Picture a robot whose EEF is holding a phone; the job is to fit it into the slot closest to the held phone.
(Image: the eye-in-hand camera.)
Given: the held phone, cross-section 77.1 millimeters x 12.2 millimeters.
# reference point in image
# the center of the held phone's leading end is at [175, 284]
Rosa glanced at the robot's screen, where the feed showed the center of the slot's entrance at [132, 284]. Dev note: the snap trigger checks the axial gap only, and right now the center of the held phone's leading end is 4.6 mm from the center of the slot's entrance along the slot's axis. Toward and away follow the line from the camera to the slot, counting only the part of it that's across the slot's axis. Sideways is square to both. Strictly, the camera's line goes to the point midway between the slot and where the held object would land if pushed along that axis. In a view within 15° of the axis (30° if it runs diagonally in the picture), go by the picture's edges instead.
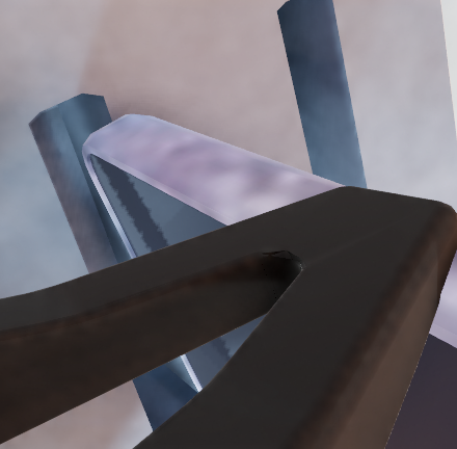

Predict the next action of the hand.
Tilt the phone's tail end 5 deg to the far side, pivoting on its leading end. Turn it 5 deg clockwise, as seen from its tail end. Move the phone 4.8 mm toward the bottom of the picture and 5.3 mm to the near side. Then slide it straight in.

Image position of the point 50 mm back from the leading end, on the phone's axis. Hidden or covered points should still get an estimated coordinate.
[323, 394]

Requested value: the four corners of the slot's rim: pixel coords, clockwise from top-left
[26, 118], [99, 85], [212, 409], [159, 446]

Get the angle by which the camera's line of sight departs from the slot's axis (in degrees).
35 deg

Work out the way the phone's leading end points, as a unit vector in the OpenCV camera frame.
[-0.51, -0.26, 0.82]

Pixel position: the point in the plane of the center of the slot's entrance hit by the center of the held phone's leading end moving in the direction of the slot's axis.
[163, 277]

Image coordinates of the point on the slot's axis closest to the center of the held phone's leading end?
[143, 292]
